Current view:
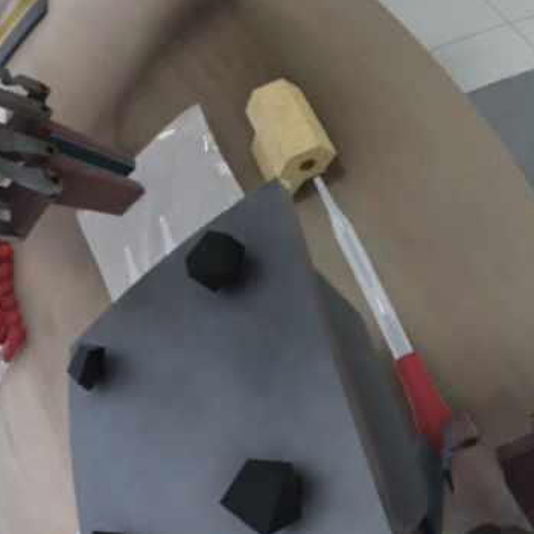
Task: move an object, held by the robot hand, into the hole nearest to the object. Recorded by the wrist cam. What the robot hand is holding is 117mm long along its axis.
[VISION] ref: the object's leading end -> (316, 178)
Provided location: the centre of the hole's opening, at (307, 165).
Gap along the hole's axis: 6 mm
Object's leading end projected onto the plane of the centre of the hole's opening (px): (311, 167)
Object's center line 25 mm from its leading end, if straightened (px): (342, 229)
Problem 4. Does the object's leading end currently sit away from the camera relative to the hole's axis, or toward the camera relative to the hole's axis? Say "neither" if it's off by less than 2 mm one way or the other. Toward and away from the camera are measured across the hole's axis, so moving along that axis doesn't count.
Away
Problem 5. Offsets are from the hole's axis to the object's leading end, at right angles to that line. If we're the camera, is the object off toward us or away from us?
away from us
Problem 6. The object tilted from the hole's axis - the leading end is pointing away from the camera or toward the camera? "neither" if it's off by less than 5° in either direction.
neither
